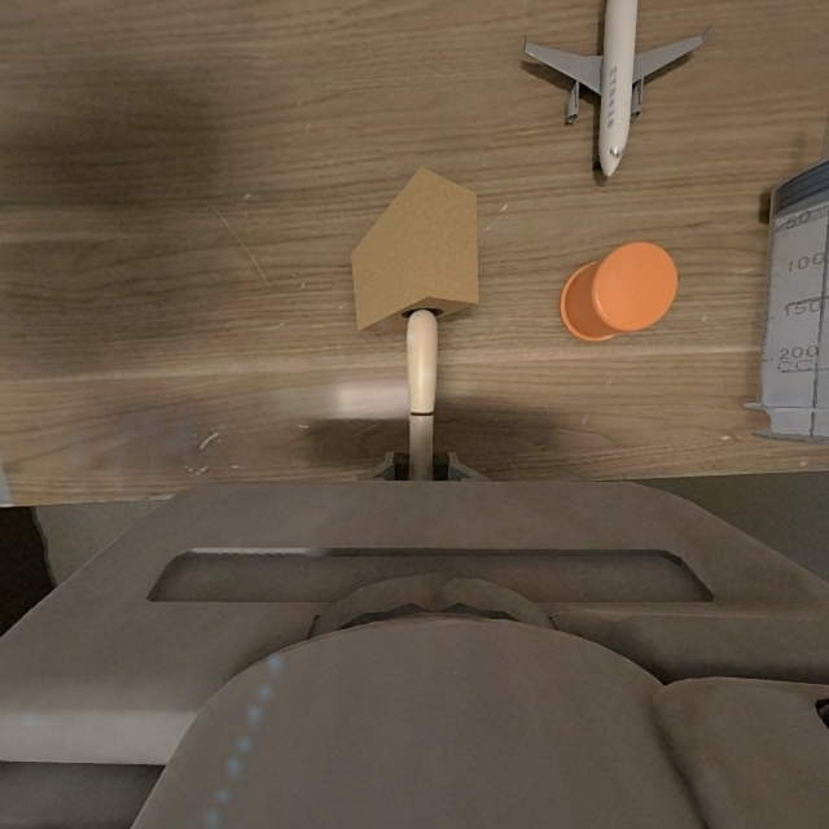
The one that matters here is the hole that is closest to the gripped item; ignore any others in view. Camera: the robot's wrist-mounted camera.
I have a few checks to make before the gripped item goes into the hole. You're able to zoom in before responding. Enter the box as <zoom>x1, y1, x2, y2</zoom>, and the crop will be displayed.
<zoom>360, 300, 530, 470</zoom>
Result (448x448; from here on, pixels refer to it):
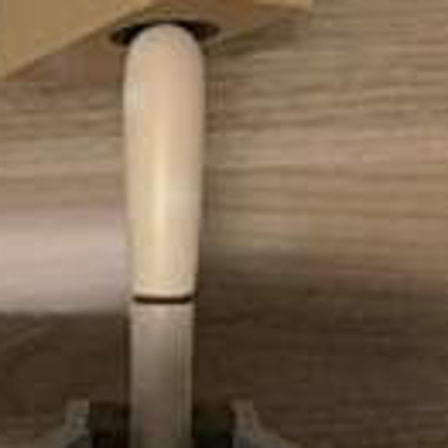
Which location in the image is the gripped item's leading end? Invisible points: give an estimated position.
(165, 26)
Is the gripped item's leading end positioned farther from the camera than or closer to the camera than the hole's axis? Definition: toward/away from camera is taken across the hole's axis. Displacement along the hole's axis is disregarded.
closer
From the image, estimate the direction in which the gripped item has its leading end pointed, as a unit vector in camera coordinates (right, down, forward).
[0.01, -0.99, -0.17]
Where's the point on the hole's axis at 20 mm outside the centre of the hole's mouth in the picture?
(169, 126)
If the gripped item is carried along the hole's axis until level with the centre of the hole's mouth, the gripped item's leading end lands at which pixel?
(164, 17)
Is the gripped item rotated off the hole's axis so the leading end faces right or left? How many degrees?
right, 4°
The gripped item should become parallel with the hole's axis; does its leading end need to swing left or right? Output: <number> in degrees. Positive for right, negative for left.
-4
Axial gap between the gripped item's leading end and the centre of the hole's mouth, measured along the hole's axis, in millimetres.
2 mm
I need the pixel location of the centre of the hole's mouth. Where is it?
(164, 35)
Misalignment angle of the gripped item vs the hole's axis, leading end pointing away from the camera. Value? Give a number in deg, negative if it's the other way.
-1
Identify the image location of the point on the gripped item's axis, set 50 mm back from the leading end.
(162, 270)
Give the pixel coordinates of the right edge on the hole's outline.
(211, 31)
